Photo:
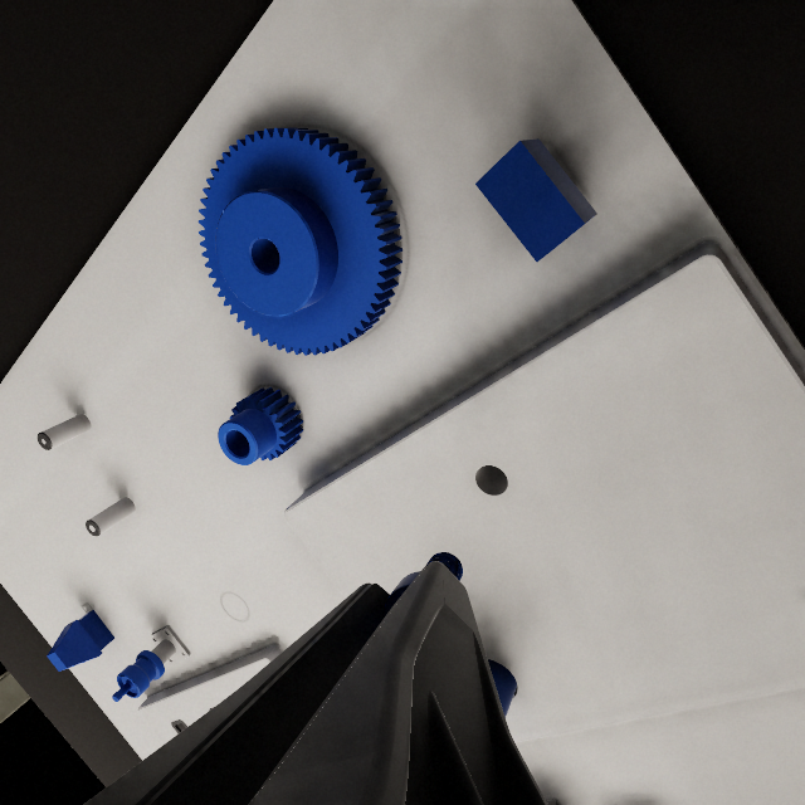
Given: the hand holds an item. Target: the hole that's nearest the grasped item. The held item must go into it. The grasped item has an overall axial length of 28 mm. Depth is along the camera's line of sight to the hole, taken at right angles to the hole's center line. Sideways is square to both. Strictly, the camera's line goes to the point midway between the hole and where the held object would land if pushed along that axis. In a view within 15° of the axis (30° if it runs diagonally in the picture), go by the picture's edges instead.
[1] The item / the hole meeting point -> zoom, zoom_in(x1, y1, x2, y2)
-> zoom_in(370, 440, 550, 620)
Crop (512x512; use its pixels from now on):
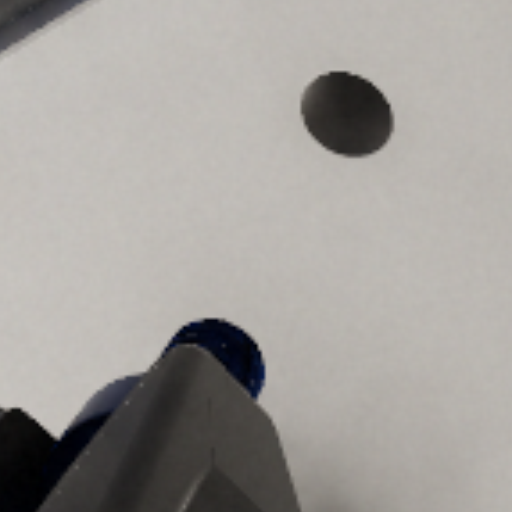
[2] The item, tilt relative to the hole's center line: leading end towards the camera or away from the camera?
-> away
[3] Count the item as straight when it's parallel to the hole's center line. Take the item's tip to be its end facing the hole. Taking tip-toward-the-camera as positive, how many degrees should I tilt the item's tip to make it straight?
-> 22 degrees
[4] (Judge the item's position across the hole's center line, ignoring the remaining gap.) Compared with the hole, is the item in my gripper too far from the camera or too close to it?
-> It's too far from the camera.
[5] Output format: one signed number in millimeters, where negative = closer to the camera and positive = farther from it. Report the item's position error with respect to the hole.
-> 3
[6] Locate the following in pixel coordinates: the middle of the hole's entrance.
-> [345, 115]
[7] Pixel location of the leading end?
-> [214, 367]
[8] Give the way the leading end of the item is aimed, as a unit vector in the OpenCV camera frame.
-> [0.25, -0.07, 0.96]
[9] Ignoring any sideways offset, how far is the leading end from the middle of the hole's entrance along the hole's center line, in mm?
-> 36 mm
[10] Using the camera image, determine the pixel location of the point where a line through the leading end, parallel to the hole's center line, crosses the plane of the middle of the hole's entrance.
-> [348, 145]
